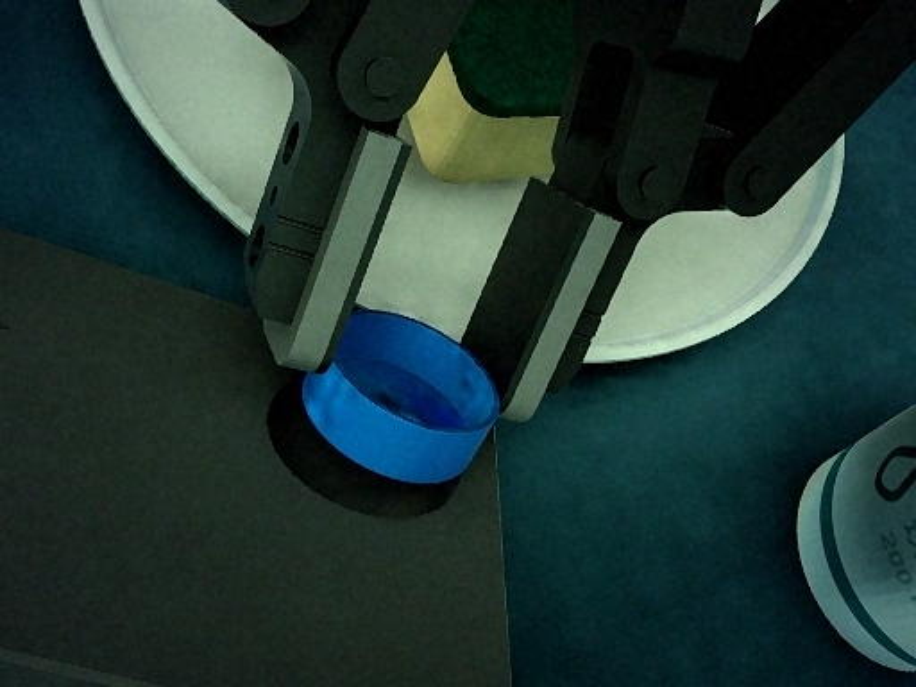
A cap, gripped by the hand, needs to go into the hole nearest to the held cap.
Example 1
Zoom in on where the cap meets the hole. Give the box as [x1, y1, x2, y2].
[200, 220, 620, 640]
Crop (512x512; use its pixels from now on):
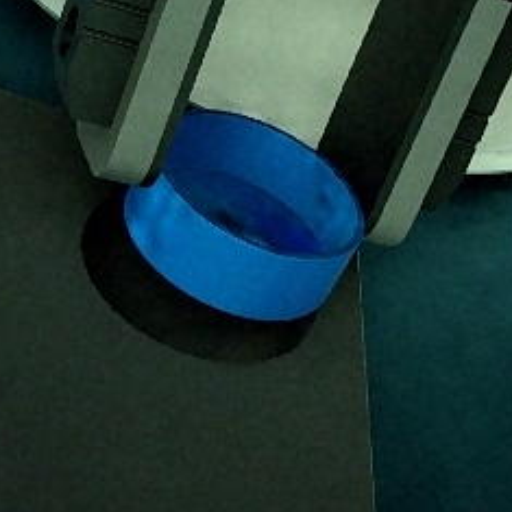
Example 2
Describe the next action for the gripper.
Tilt the cap's rear end 2° left and 3° towards the camera, pivoting on its leading end. Move the cap 2 mm left and 4 mm towards the camera. Then push it straight in.
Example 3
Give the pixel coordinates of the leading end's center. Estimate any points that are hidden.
(229, 240)
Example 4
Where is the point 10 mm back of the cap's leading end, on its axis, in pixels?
(260, 184)
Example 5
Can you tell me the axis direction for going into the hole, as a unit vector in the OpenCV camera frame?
[-0.39, 0.76, 0.52]
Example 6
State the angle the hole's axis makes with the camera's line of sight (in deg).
51
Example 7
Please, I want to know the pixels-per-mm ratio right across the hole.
7.6
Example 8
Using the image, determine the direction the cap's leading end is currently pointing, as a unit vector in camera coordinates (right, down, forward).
[-0.43, 0.77, 0.47]
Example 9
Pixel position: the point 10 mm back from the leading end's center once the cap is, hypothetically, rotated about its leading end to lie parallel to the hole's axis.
(256, 184)
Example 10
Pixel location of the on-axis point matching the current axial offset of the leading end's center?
(209, 253)
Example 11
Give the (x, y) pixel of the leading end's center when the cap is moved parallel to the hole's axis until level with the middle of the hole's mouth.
(222, 255)
